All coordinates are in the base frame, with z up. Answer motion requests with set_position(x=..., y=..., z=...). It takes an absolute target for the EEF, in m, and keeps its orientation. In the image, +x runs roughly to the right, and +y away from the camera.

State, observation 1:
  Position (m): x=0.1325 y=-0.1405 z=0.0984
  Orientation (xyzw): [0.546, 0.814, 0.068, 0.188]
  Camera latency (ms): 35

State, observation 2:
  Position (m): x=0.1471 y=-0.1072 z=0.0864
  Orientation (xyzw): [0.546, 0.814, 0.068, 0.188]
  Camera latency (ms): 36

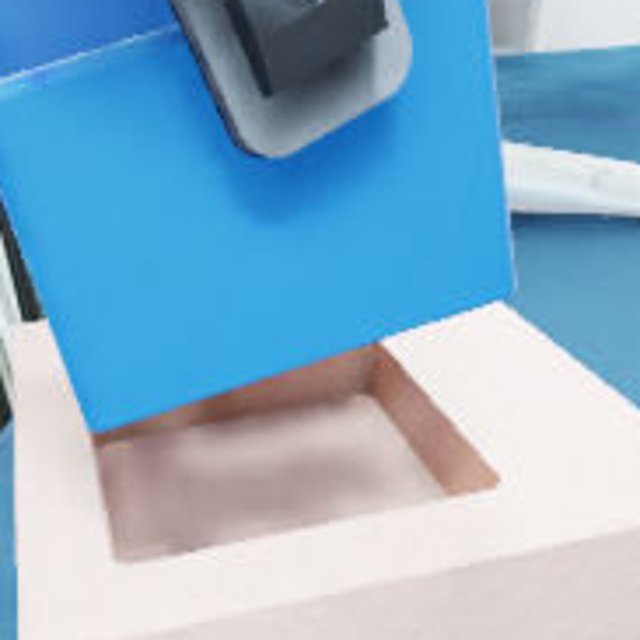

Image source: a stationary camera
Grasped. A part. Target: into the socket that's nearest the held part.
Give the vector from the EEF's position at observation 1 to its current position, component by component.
x=0.0146 y=0.0333 z=-0.0120
